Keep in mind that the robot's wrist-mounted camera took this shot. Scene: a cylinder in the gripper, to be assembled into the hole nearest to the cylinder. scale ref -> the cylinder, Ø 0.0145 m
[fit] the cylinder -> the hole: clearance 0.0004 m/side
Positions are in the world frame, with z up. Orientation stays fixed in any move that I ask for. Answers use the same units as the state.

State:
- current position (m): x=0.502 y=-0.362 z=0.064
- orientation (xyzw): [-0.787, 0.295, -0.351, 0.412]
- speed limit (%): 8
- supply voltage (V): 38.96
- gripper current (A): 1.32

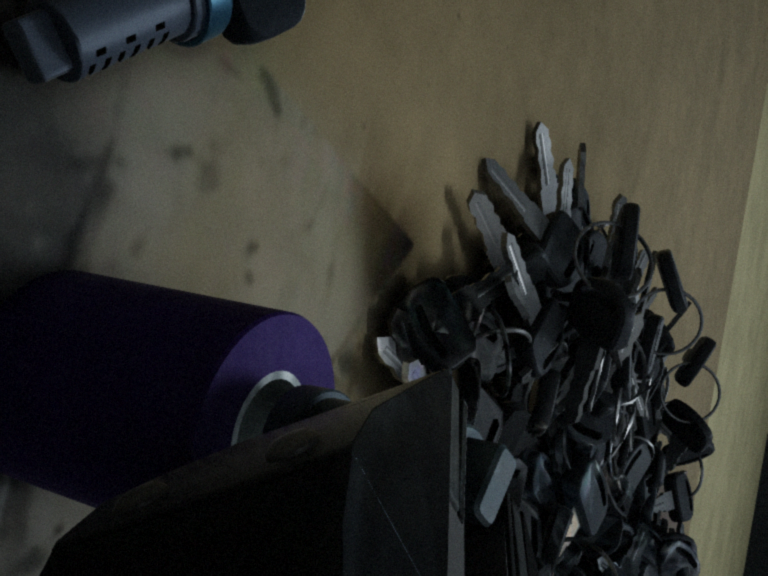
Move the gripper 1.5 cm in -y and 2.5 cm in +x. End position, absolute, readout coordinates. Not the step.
x=0.527 y=-0.377 z=0.064
